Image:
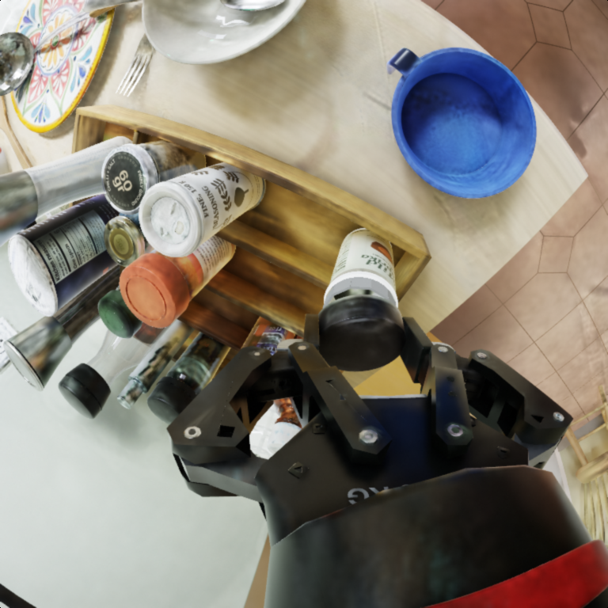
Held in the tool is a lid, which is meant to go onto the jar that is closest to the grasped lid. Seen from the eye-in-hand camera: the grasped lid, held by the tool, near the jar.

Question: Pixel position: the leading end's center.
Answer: [358, 326]
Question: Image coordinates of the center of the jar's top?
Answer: [358, 319]
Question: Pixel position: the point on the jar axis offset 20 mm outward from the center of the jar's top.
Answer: [356, 340]
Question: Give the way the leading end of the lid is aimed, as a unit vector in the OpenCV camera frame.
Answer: [0.04, -0.71, 0.70]
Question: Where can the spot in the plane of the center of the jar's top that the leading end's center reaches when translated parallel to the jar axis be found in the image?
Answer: [359, 318]
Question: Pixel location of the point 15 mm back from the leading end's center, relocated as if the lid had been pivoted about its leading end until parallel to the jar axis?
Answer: [356, 342]
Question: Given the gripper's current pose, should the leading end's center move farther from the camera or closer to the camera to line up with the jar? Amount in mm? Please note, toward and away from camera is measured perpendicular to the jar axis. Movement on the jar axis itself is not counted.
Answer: farther, 0.4 mm
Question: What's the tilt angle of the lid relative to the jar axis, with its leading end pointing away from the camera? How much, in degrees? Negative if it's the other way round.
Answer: -12
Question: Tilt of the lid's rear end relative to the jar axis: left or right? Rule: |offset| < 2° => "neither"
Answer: right
